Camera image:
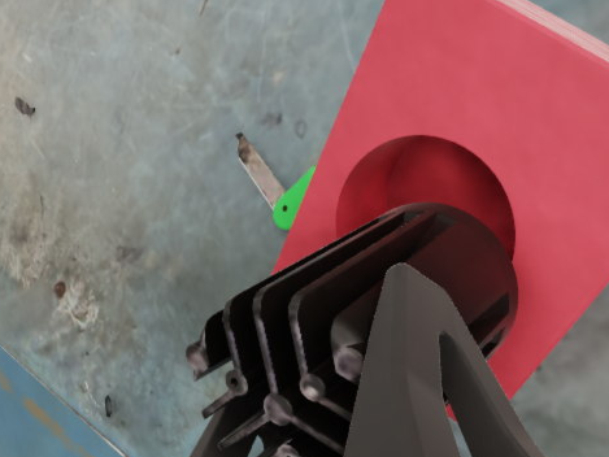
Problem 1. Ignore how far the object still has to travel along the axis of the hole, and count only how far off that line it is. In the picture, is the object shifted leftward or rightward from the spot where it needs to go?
It's shifted rightward.
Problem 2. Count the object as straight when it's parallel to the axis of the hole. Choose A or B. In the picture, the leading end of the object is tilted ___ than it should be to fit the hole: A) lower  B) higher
A
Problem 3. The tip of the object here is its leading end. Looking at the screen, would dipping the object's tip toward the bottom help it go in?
No
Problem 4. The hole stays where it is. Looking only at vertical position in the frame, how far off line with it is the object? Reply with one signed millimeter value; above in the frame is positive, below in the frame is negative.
-14.2 mm
